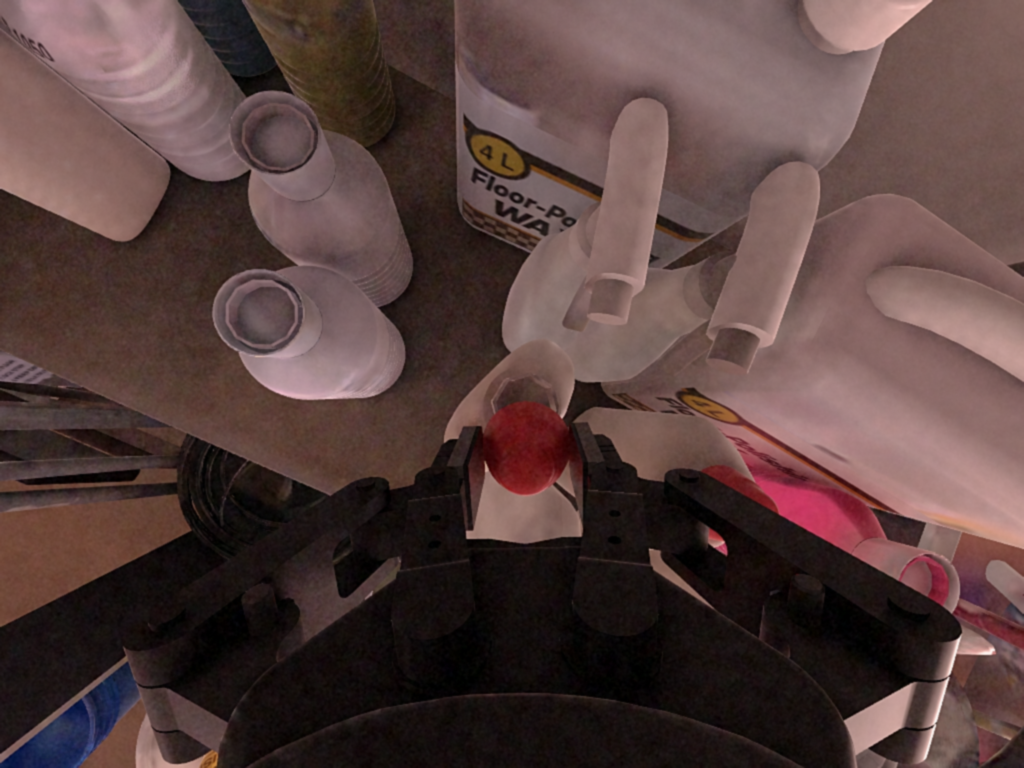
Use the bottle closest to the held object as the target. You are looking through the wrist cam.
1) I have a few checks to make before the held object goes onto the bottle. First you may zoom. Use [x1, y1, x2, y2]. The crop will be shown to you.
[450, 340, 660, 550]
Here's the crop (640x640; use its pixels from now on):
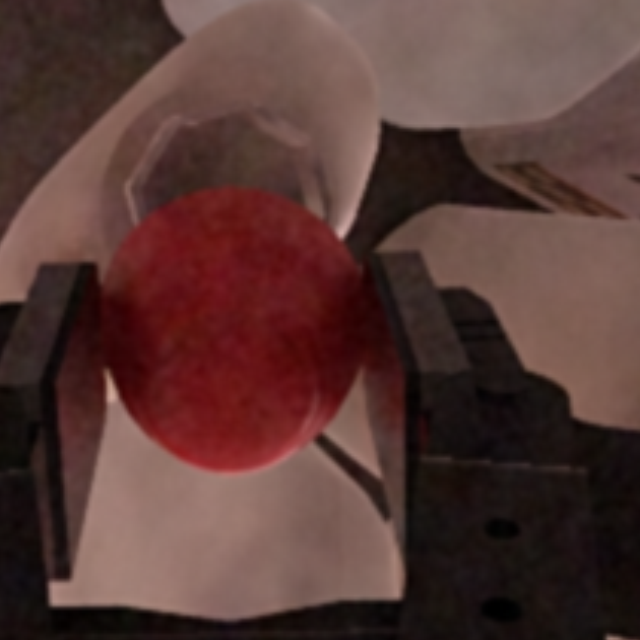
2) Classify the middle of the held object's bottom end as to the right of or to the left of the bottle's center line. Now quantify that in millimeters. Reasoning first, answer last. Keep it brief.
Leading end at (232, 319), bottle at (233, 201)
Gap along the axis ≈ 10.2 mm
Pushed straight on, it lands at (221, 310)
Its miss has a component of 12.7 px to the left
Scale that way ≈ 7.2 px/mm
Offset = 12.7 / 7.2 = 1.8 mm
=> 1.8 mm left
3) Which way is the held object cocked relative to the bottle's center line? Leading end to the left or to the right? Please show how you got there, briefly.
Leading end at (232, 319)
20 mm back along its center line: (230, 365)
If it were straight, that would be at (260, 340)
The difference has a component of 28.7 px to the left
At about 8.68 px/mm, that's 28.7 / 8.68 = 3.3 mm
Its rear end leans asin(3.3 / 20) = 9° that way, so its leading end points to the right
=> right
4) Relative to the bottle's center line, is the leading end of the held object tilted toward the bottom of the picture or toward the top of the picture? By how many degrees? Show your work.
Leading end at (232, 319)
20 mm back along its center line: (230, 365)
If it were straight, that would be at (260, 340)
The difference has a component of 24.8 px toward the bottom of the picture
At about 8.83 px/mm, that's 24.8 / 8.83 = 2.8 mm
Its rear end leans asin(2.8 / 20) = 8° that way, so its leading end points toward the top of the picture
=> 8 degrees up
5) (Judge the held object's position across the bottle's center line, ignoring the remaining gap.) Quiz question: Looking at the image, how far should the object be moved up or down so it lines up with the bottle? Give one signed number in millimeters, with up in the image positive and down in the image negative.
+15.0 mm
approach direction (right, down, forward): [-0.12, 0.03, 0.99]
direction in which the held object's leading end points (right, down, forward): [0.04, -0.12, 0.99]
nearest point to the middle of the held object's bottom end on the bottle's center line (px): (246, 203)
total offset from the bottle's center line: 15.1 mm
